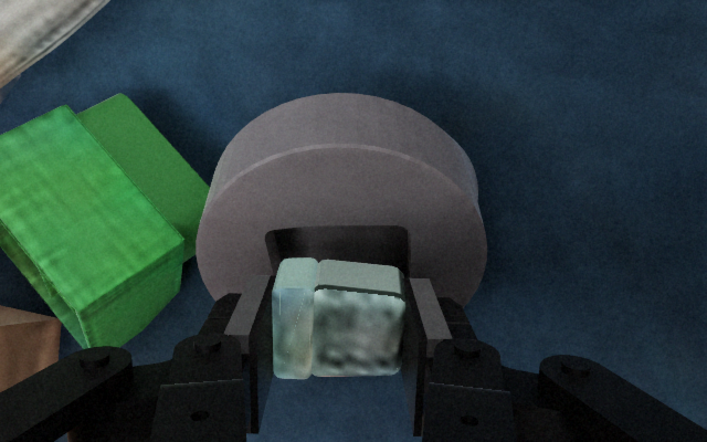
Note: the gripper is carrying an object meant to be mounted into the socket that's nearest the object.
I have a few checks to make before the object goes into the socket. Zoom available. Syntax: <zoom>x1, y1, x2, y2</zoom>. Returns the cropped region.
<zoom>210, 142, 510, 442</zoom>
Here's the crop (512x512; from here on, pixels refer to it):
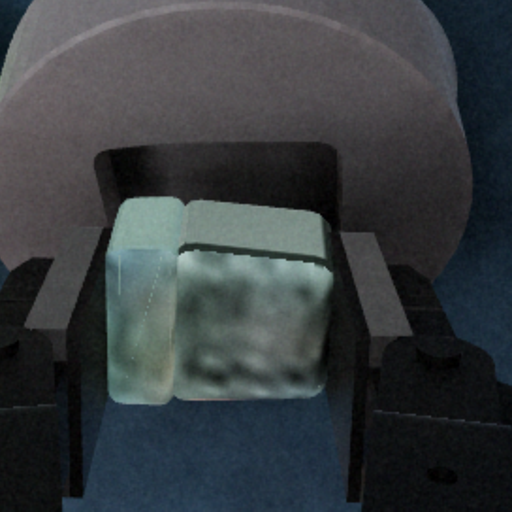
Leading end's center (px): x=222, y=269
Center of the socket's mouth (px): x=224, y=212
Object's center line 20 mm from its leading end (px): x=220, y=332
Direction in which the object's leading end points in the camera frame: [-0.01, -0.32, 0.95]
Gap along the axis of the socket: 7 mm
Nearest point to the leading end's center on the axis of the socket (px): x=224, y=243
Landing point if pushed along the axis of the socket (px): x=222, y=237
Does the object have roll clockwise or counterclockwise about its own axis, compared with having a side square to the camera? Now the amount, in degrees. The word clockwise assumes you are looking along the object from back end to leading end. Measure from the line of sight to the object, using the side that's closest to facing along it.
Clockwise, 1°
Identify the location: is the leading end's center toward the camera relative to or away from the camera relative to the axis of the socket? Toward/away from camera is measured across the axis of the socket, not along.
Away
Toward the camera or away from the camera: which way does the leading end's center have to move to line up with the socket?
Toward
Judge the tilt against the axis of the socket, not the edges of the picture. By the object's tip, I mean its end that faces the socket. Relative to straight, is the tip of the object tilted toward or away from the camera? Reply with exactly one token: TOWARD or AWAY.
AWAY
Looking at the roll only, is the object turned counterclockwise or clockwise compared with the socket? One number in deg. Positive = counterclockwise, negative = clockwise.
-8
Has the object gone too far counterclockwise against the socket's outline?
No
